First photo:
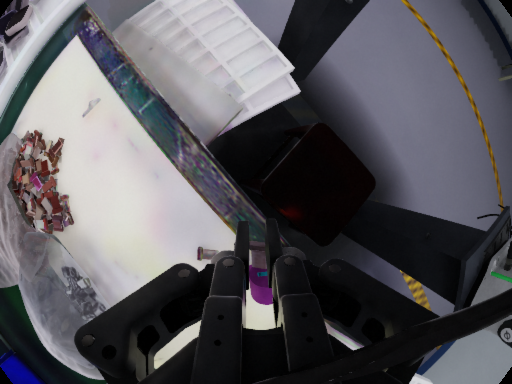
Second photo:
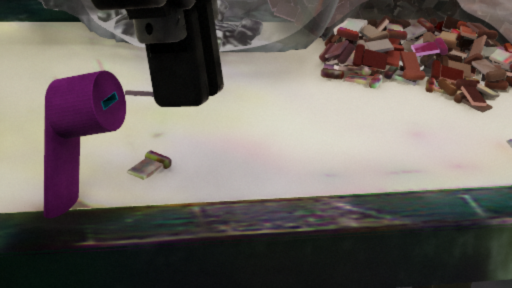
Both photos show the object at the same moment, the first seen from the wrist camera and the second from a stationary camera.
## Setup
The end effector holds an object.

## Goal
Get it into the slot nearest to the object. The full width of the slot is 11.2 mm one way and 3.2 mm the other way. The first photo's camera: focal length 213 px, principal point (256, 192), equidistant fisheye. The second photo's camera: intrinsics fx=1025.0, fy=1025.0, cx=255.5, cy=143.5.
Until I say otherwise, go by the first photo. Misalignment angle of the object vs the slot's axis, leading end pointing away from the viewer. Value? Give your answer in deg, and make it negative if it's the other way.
-11
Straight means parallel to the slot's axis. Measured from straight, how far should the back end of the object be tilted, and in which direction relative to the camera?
11°, toward the camera
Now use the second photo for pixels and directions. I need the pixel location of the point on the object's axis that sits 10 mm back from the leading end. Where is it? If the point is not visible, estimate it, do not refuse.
(152, 94)
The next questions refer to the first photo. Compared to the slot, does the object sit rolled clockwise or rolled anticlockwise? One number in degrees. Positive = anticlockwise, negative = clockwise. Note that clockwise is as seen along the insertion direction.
-24
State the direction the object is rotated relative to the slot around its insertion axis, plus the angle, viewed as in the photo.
clockwise, 24°
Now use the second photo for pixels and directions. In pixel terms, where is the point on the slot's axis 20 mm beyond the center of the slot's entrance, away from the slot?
(151, 93)
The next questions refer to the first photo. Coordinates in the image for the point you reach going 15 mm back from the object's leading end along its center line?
(258, 249)
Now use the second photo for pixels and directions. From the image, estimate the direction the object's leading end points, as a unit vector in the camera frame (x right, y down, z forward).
[-0.92, -0.07, 0.38]
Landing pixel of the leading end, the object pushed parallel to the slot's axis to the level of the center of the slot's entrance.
(115, 96)
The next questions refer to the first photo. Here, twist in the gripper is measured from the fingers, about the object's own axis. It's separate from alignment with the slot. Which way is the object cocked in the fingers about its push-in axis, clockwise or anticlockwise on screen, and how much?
clockwise, 19°
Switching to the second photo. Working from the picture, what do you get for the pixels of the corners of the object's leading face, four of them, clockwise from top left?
(125, 90), (137, 91), (136, 96), (124, 95)
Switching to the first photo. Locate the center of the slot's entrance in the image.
(266, 273)
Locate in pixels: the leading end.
(259, 267)
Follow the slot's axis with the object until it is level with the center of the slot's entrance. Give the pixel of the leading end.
(259, 274)
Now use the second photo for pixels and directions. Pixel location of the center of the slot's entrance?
(109, 100)
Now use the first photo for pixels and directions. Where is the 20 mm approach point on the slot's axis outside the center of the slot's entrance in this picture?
(266, 254)
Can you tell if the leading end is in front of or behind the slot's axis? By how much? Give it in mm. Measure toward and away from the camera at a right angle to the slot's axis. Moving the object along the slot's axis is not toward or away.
1 mm in front
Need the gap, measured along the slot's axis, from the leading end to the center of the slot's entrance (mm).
8
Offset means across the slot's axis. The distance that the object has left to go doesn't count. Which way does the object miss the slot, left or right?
left
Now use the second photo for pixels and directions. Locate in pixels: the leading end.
(131, 93)
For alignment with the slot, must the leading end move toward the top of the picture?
no
